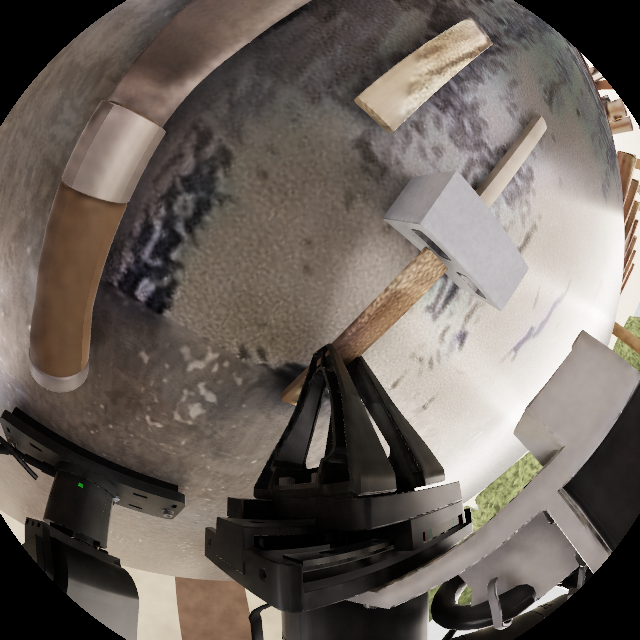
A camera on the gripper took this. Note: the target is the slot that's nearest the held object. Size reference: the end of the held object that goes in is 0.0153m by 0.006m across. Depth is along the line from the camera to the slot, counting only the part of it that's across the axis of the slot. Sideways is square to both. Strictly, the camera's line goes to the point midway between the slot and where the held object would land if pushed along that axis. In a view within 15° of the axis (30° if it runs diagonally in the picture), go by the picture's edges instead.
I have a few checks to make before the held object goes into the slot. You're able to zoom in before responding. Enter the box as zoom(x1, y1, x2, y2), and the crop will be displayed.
zoom(330, 180, 500, 350)
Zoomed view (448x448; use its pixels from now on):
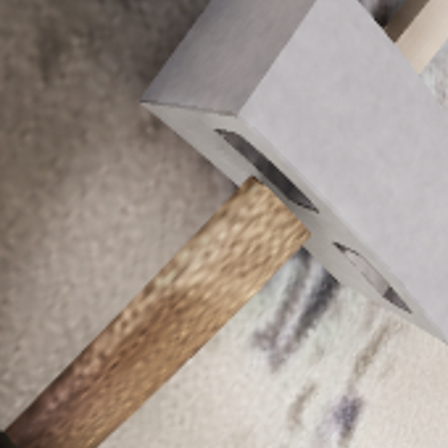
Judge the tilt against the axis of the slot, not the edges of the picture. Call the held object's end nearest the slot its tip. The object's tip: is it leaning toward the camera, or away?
toward
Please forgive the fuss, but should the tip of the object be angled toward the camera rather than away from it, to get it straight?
No
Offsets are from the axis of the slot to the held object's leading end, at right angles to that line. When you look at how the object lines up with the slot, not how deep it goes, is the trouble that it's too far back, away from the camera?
Yes
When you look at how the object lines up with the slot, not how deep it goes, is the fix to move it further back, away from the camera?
No
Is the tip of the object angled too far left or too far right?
Too far right
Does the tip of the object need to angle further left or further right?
Further left
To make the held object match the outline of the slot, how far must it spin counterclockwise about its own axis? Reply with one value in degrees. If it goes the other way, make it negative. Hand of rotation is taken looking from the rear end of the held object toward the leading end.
9
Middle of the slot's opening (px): (269, 171)
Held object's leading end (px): (283, 205)
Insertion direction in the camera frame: [0.56, -0.78, -0.28]
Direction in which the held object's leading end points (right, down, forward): [0.60, -0.67, -0.45]
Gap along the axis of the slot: 2.3 mm
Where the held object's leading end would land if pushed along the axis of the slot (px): (291, 194)
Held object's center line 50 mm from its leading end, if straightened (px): (105, 441)
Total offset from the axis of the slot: 6.8 mm
